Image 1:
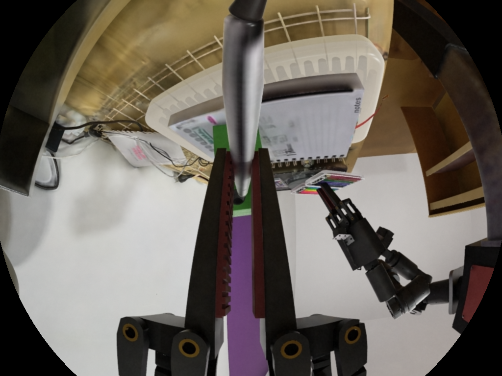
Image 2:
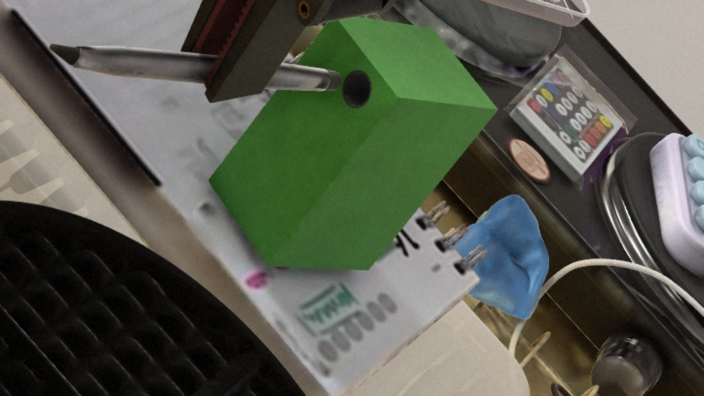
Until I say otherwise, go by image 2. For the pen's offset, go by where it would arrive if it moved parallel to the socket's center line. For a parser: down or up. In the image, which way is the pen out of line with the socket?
up
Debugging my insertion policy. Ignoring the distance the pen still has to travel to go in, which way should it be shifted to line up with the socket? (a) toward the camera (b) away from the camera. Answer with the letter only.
a
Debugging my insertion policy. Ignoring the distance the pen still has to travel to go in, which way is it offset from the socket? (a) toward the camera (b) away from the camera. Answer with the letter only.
b
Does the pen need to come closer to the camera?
Yes.
